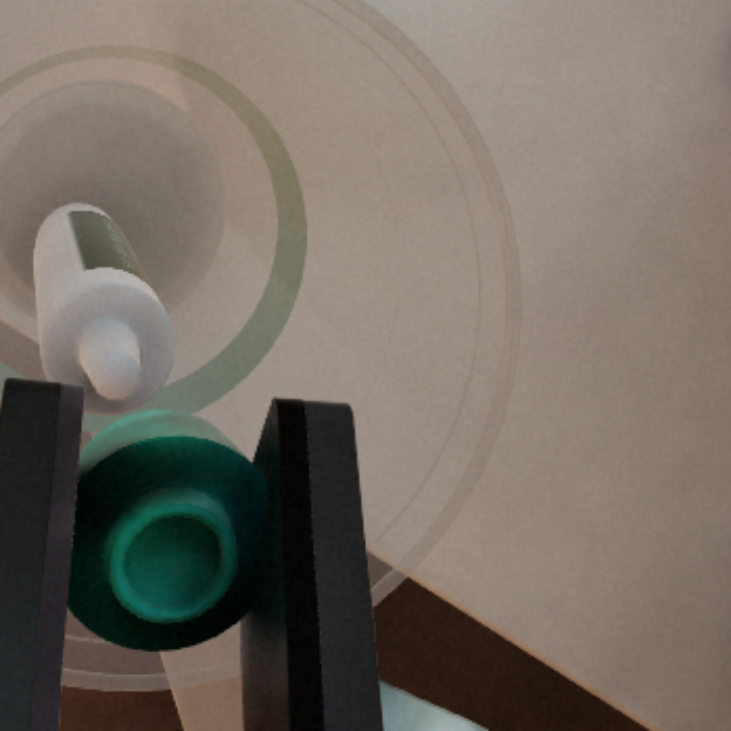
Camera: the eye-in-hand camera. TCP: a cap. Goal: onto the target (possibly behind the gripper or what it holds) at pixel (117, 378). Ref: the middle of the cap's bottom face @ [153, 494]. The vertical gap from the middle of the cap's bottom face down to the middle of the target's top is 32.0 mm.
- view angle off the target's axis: 15°
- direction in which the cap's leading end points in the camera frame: [-0.11, 0.06, 0.99]
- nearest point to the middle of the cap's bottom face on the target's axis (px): [141, 457]
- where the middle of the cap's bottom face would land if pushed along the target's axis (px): [126, 409]
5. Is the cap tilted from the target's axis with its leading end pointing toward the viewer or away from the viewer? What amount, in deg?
away, 7°
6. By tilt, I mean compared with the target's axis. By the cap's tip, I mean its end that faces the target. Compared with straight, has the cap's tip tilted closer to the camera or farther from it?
Farther from the camera.
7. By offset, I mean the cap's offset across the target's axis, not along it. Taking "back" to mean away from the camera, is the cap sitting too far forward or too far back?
too far back
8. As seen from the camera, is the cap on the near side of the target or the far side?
far
